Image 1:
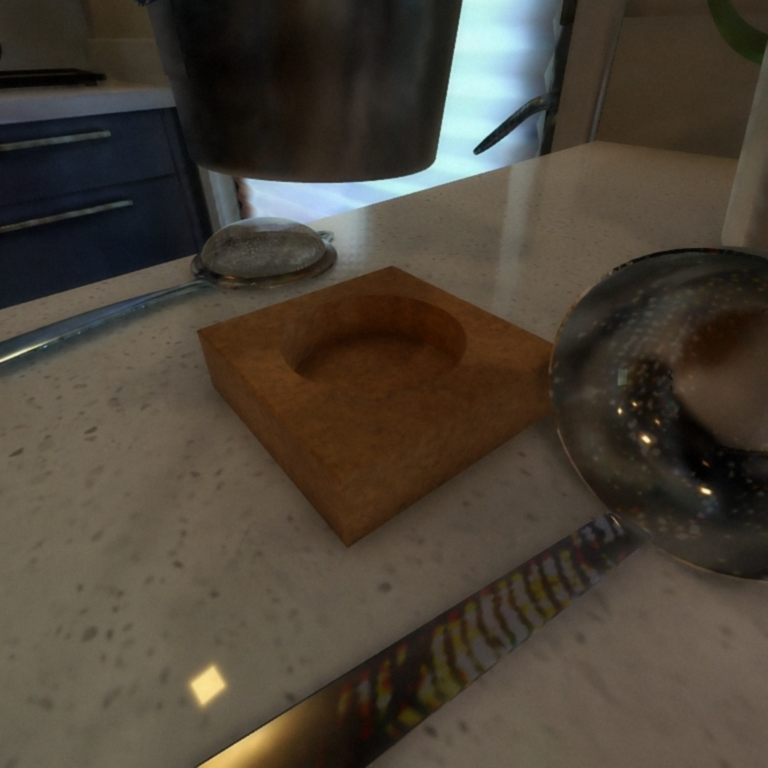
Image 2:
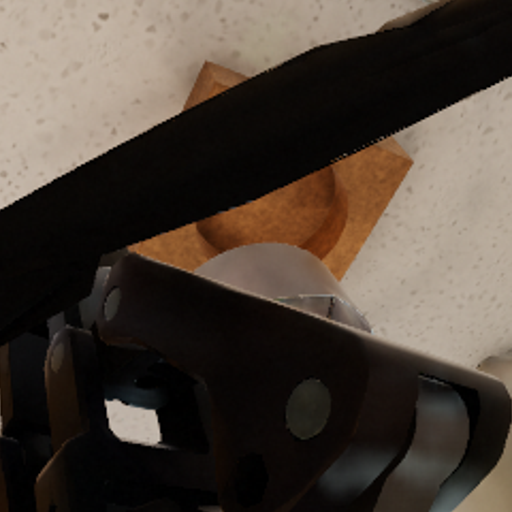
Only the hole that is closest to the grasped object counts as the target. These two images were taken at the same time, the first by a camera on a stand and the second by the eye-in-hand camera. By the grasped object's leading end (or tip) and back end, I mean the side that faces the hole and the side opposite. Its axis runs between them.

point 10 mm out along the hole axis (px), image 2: [279, 234]
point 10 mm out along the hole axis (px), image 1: [372, 307]
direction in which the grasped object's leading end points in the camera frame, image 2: [-0.23, -0.58, 0.78]
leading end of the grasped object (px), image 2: [252, 313]
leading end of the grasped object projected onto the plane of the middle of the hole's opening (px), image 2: [222, 217]
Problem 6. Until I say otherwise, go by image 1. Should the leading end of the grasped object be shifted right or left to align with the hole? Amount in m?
right, 0.0117 m
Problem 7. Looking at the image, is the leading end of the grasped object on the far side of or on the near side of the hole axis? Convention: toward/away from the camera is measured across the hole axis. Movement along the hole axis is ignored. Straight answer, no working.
near side
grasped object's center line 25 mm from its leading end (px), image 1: [309, 10]
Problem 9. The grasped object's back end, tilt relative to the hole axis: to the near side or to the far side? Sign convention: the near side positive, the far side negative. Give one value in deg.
-2
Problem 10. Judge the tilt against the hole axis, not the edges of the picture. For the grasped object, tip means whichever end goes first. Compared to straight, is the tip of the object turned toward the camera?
Yes
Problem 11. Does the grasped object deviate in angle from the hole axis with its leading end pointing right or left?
left
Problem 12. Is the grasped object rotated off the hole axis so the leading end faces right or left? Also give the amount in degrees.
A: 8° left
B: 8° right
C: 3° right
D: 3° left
D
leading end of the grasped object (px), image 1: [316, 158]
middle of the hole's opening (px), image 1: [373, 336]
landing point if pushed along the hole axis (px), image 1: [335, 364]
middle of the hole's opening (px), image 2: [272, 219]
